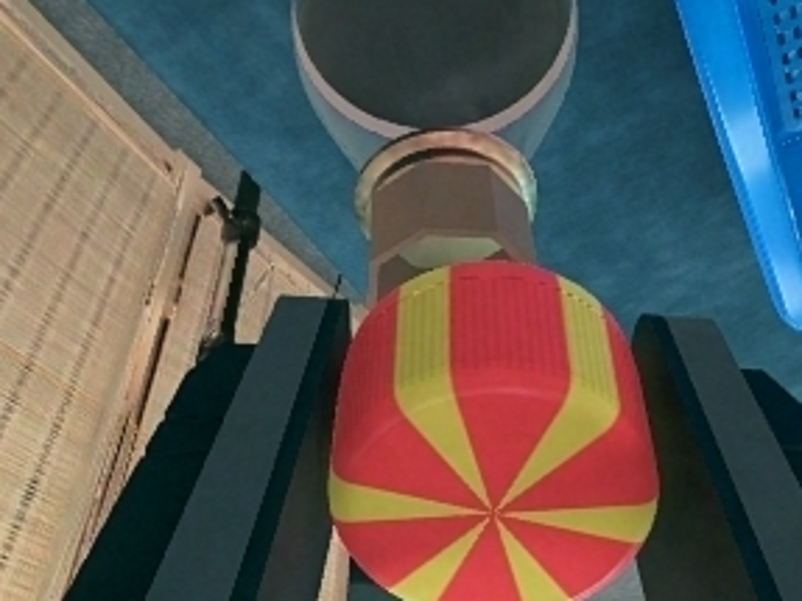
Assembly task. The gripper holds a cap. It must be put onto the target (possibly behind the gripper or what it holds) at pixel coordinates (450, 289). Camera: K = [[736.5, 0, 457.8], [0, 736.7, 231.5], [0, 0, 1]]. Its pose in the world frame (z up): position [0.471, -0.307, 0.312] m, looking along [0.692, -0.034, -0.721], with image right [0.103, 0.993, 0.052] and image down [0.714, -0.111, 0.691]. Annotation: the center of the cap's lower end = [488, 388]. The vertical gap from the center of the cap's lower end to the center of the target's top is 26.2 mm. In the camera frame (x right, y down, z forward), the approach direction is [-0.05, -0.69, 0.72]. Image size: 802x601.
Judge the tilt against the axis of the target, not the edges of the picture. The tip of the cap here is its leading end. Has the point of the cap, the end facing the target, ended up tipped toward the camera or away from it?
Away from it

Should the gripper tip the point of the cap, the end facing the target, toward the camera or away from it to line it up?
Toward the camera

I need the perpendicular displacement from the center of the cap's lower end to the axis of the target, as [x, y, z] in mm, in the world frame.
[12.6, -4.3, 0.0]

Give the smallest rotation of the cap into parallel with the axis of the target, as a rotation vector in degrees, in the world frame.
[-2, 20, 0]

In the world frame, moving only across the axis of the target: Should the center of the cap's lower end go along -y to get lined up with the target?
Yes

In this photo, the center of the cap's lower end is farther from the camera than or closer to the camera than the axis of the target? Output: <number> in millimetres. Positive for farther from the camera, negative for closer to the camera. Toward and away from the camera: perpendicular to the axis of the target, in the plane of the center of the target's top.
-12.8

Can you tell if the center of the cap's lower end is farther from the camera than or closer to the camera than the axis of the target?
Closer

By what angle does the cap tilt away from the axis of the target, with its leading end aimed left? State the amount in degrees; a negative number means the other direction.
-2

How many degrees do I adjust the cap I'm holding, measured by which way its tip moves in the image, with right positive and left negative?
-2°

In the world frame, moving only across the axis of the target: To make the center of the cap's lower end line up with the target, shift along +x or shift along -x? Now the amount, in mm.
12.6 mm +x

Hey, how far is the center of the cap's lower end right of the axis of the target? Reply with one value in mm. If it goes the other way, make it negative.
+3.7

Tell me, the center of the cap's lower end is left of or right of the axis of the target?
Right

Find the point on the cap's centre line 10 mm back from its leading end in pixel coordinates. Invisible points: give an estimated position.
[490, 450]

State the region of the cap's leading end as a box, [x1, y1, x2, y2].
[344, 259, 633, 498]

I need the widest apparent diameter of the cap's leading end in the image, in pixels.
290

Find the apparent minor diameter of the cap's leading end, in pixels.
238

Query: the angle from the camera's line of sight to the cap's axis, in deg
36

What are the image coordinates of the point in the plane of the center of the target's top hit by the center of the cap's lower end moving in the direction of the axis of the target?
[472, 224]

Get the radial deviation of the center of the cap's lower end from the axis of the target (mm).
13.3
